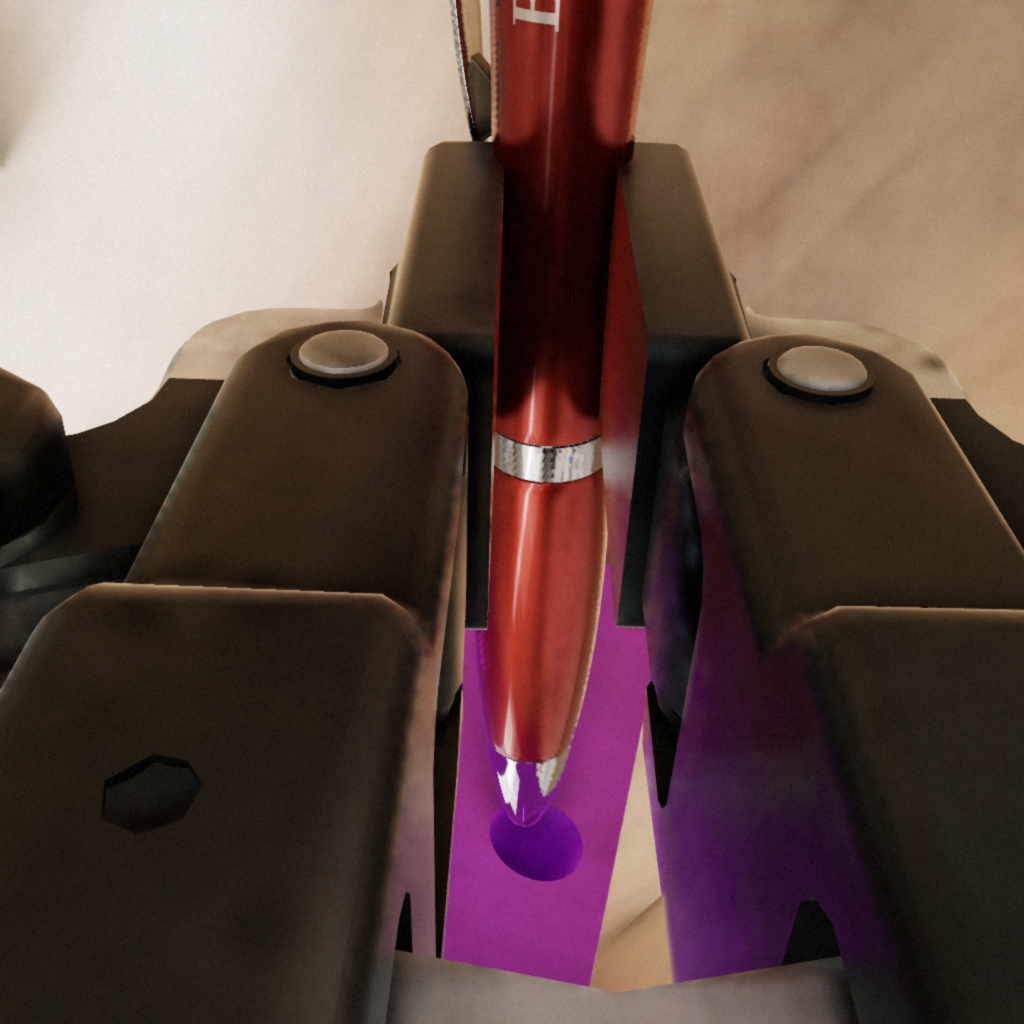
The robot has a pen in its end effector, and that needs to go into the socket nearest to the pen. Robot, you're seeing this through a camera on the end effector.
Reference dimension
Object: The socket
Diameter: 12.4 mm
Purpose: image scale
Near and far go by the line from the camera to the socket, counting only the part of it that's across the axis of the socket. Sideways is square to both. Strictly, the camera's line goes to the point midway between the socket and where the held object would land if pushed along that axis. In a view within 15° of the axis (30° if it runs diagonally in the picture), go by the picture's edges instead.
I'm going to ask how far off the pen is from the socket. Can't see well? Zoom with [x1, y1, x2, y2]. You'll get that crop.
[360, 490, 790, 920]
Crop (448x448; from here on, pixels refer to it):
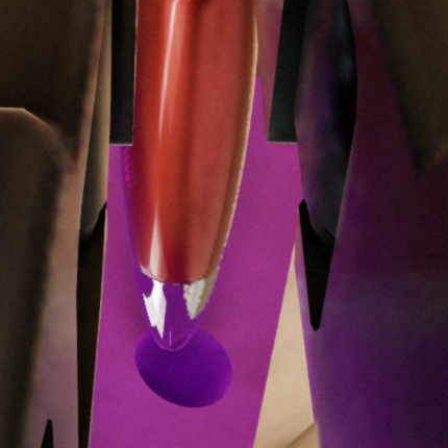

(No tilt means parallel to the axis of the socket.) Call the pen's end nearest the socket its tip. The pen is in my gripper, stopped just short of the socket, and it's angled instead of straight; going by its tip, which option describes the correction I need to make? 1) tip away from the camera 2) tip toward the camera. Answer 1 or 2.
2

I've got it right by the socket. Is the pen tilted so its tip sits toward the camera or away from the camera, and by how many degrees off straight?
Tip away from the camera, 5°

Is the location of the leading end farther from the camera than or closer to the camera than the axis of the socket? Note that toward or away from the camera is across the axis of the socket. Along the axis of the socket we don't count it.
Closer

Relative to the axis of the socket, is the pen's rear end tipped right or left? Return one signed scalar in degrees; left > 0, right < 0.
+13

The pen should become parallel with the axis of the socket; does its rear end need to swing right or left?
Right

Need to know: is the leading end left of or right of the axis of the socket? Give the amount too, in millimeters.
3 mm left

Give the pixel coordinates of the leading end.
(171, 339)

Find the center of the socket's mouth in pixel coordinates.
(183, 363)

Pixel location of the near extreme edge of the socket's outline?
(166, 400)

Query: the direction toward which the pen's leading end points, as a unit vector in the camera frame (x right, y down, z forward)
[-0.04, 0.80, 0.59]

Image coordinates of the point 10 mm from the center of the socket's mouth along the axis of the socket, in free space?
(209, 310)

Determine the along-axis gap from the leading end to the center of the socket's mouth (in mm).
7

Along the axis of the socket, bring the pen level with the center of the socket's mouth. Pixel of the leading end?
(154, 376)

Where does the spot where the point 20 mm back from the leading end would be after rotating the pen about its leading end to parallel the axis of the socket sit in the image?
(225, 222)
